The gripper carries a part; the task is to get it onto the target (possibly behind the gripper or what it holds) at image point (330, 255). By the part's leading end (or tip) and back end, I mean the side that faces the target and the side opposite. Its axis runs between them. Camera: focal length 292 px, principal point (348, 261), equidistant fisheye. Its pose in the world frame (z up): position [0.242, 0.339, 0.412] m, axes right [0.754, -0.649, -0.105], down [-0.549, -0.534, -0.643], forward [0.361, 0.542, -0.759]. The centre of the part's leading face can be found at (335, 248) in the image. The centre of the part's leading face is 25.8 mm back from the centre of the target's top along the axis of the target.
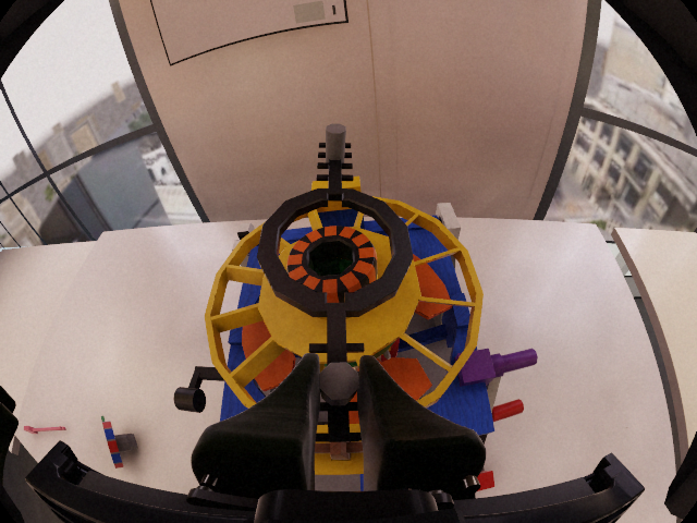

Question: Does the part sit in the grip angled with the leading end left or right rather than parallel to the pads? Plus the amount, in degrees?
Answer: 0°
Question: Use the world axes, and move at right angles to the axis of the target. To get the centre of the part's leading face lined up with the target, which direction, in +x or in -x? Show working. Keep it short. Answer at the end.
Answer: Move right ≈ -4.0 mm, along [0.87, -0.49, 0.00]
Move away from the camera ≈ 18.6 mm, along [0.49, 0.87, 0.00]
x: -4.0 × 0.87 + 18.6 × 0.49 = 5.6 mm
Answer: +x
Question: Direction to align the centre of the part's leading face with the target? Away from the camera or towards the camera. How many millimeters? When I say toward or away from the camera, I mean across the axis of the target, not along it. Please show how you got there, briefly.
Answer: Leading end at (335, 248), target at (330, 255)
Gap along the axis ≈ 25.8 mm
Pushed straight on, it lands at (340, 275)
Its miss has a component of 21.3 px towards the camera
Scale that way ≈ 1.14 px/mm
Offset = 21.3 / 1.14 = 18.7 mm
Answer: away, 18.7 mm
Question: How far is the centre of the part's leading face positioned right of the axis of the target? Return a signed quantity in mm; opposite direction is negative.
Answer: 4.0
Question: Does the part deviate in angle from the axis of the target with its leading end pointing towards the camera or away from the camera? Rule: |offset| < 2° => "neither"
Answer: away
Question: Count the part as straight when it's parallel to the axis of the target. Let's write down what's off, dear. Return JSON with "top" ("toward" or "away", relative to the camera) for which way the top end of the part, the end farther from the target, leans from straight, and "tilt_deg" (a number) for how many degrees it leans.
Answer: {"top": "toward", "tilt_deg": 8}
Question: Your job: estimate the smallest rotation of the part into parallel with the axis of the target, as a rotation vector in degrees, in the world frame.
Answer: [-11, -3, 0]
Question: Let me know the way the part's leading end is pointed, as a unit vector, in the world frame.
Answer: [-0.05, 0.19, -0.98]
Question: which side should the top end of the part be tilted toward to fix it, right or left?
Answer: left
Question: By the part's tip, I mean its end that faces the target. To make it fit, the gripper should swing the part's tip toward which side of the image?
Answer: Right
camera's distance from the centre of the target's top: 20.1 cm
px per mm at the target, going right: 1.5
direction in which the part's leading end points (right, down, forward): [-0.06, 0.55, 0.83]
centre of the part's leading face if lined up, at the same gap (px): (324, 228)
